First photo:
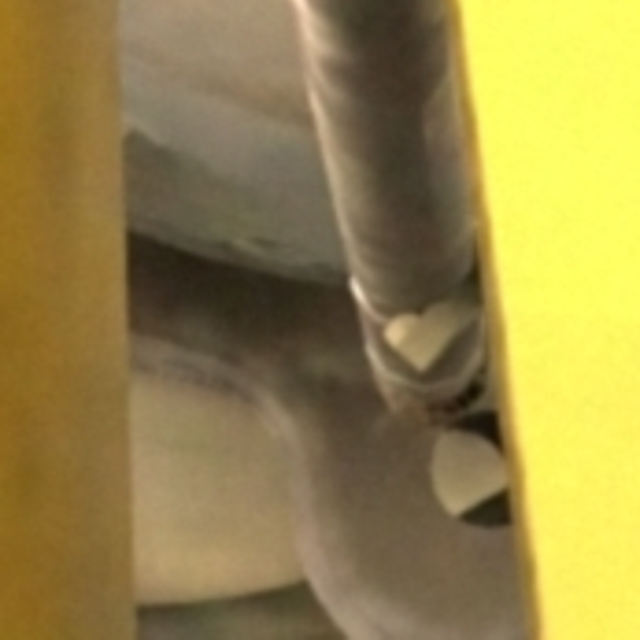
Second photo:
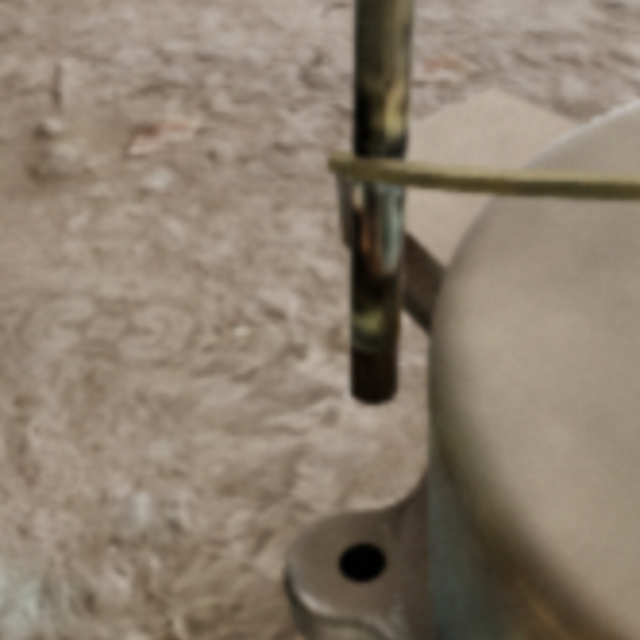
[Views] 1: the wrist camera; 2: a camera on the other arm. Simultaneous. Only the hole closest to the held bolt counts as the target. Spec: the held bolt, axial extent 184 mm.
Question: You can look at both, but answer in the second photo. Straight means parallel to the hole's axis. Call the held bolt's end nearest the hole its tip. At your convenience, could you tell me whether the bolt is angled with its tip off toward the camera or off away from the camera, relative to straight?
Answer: Toward

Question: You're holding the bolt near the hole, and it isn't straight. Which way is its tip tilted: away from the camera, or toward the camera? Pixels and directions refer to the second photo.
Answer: toward

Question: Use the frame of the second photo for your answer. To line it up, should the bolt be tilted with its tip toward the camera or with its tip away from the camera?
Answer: Tilt it 10° with its tip away from the camera.

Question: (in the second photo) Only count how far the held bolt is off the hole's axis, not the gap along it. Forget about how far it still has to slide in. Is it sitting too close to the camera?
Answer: No

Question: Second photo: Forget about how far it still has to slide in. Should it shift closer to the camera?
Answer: Yes

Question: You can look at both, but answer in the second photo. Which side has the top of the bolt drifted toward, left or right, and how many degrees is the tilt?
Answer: Right, 5°

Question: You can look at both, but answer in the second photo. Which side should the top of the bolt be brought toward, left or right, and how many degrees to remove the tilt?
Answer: Left, 5°

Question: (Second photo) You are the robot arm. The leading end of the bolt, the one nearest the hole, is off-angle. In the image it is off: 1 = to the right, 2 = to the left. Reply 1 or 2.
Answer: 2

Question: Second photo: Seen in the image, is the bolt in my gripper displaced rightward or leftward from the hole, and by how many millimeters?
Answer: Rightward, 3.5 mm
